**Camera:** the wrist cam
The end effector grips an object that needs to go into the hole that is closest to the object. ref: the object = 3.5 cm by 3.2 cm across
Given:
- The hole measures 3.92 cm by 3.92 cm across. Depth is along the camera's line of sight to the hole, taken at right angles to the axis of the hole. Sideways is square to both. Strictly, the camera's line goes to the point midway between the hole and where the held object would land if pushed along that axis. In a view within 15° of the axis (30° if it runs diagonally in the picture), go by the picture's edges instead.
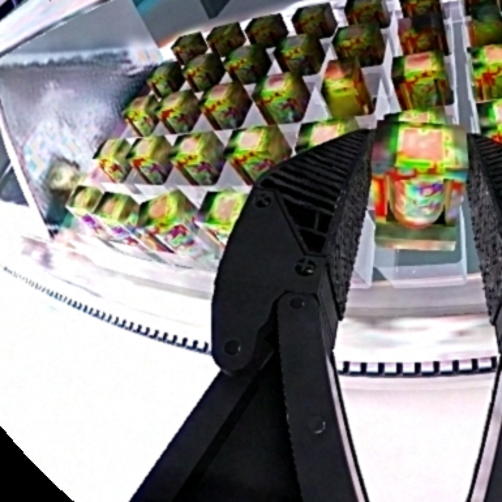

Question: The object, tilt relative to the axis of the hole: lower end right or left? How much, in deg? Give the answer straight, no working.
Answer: Left, 13°
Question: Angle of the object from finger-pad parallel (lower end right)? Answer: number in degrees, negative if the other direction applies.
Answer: -1
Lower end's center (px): (415, 219)
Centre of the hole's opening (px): (416, 225)
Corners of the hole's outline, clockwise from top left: (377, 192), (459, 185), (463, 262), (369, 267)
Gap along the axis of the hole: 5 mm
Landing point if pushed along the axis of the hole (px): (417, 224)
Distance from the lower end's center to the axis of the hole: 1 mm
